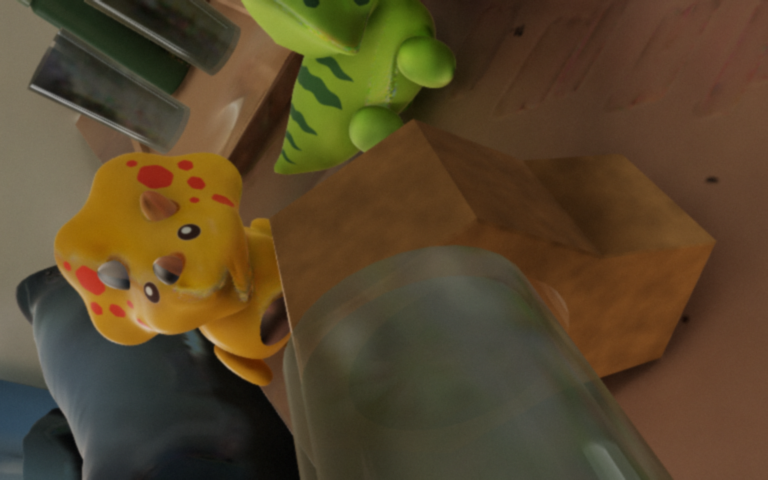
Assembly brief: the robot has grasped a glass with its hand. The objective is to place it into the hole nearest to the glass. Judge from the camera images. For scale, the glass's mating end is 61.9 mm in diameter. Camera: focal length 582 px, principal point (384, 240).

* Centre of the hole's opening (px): (462, 361)
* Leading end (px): (412, 345)
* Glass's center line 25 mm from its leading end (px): (453, 440)
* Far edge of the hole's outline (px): (483, 414)
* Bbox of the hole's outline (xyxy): [348, 275, 569, 430]
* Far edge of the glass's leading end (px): (442, 405)
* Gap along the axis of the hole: 8.9 mm
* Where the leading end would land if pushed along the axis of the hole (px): (401, 317)
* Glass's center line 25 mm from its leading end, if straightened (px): (451, 440)
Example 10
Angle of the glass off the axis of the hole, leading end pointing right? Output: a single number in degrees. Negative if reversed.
-0.6
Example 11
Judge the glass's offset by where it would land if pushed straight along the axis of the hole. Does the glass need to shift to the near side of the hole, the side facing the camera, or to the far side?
far
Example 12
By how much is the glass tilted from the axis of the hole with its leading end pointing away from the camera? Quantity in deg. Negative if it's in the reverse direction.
-0.6
